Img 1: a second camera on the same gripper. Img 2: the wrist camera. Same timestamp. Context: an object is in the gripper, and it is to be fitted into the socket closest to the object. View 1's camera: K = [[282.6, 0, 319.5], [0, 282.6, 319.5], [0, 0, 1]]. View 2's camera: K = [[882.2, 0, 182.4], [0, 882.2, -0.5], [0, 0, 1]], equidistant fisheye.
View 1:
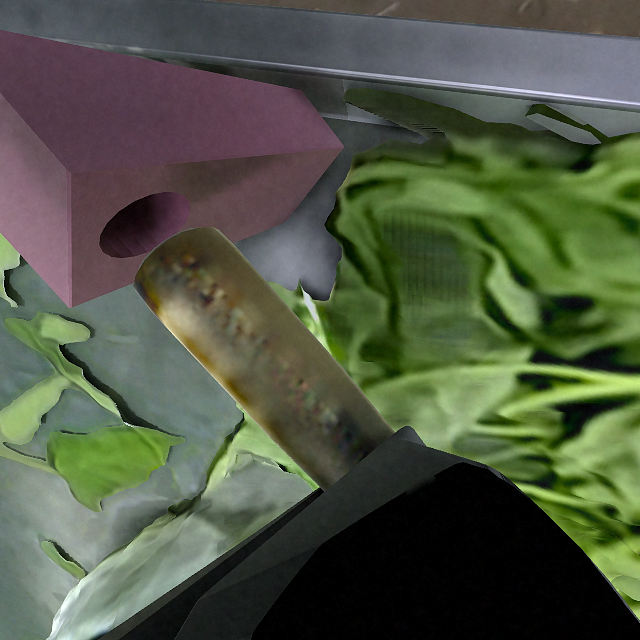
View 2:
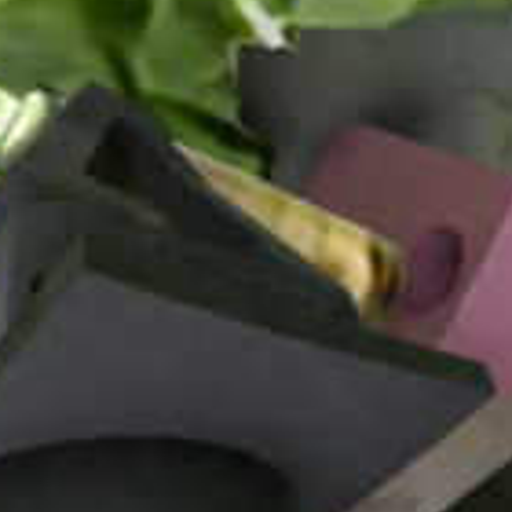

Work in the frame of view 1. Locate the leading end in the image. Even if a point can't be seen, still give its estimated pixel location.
(175, 255)
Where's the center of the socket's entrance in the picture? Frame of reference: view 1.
(149, 227)
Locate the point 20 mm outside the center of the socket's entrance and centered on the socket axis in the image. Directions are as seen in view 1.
(195, 281)
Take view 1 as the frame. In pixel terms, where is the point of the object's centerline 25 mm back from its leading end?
(242, 329)
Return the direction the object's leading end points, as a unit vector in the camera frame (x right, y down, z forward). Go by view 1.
[-0.65, -0.75, -0.09]
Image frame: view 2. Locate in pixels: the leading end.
(379, 291)
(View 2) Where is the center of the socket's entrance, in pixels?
(429, 270)
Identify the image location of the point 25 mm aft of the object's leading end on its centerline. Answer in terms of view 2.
(300, 256)
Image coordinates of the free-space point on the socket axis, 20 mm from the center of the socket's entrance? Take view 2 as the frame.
(373, 244)
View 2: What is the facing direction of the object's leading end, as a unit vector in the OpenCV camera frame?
[0.87, 0.46, 0.19]
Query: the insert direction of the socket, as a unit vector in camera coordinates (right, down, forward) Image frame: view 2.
[0.85, 0.48, 0.21]
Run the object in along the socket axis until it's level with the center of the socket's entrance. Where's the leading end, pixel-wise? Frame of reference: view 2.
(422, 310)
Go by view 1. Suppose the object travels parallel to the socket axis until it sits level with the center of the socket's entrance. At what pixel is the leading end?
(133, 207)
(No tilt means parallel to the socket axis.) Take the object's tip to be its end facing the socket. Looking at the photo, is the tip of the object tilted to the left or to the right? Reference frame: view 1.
To the left.
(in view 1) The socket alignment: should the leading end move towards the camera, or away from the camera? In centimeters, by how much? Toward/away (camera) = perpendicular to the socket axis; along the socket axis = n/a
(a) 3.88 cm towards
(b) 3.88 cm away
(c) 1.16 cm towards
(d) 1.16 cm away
d
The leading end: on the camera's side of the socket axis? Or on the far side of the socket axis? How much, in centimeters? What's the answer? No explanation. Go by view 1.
1.16 cm to the camera's side
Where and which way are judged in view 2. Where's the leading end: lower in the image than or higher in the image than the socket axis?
lower
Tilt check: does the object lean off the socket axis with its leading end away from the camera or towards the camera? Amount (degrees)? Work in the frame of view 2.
1.5 degrees towards
